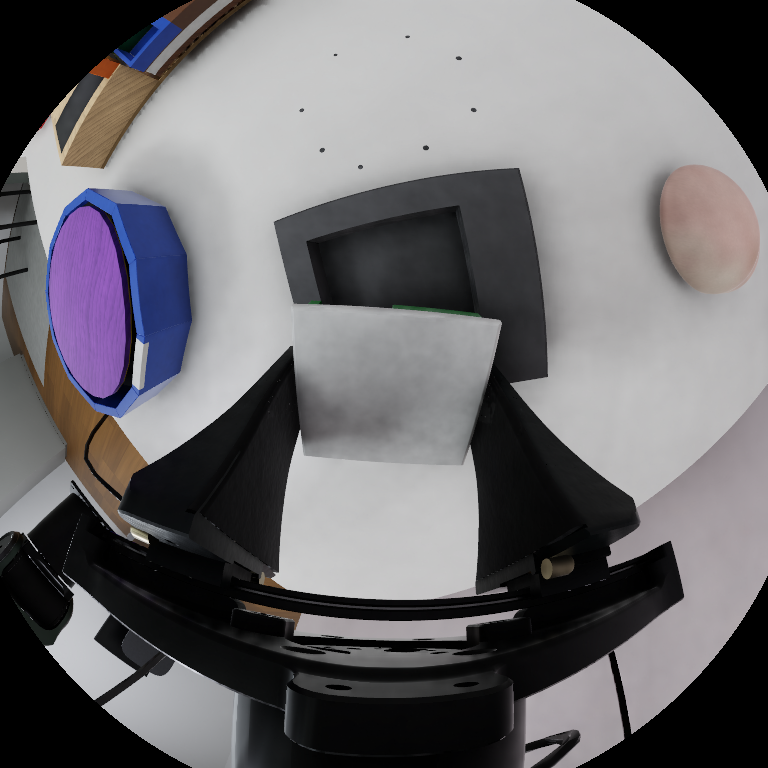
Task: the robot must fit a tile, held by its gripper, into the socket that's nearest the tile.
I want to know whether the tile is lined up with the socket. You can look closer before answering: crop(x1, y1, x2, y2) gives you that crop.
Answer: crop(120, 110, 560, 550)
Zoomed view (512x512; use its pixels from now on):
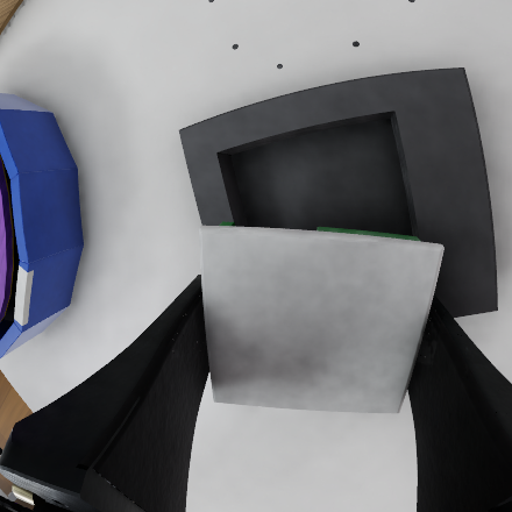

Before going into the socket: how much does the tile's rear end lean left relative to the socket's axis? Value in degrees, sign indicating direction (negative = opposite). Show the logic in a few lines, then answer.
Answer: Leading end at (314,298)
20 mm back along its center line: (314,331)
If it were straight, that would be at (305,323)
The difference has a component of 8.6 px right
At about 3.8 px/mm, that's 8.6 / 3.8 = 2.3 mm
Its rear end leans asin(2.3 / 20) = 7° that way, so its leading end points left
Final answer: -7

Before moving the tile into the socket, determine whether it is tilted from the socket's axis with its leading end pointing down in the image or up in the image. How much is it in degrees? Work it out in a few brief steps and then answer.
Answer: Leading end at (314,298)
20 mm back along its center line: (314,331)
If it were straight, that would be at (305,323)
The difference has a component of 8.0 px down in the image
At about 3.49 px/mm, that's 8.0 / 3.49 = 2.3 mm
Its rear end leans asin(2.3 / 20) = 7° that way, so its leading end points up in the image
Final answer: up, 7°

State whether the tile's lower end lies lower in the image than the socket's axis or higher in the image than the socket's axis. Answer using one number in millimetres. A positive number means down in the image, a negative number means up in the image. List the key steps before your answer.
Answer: Leading end at (314,298), socket at (318,198)
Gap along the axis ≈ 8.7 mm
Pushed straight in, it lands at (317,290)
Its miss has a component of 91.7 px down in the image
Scale that way ≈ 3.01 px/mm
Offset = 91.7 / 3.01 = 30.5 mm
Final answer: +30.5

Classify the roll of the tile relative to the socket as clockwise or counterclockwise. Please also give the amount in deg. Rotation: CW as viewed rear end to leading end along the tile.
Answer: clockwise, 17°

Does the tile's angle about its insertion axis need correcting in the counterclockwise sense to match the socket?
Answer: Yes.
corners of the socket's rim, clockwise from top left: (216,152), (394,110), (421,254), (250,284)
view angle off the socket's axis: 6°
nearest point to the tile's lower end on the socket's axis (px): (315,200)
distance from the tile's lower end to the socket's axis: 30.5 mm
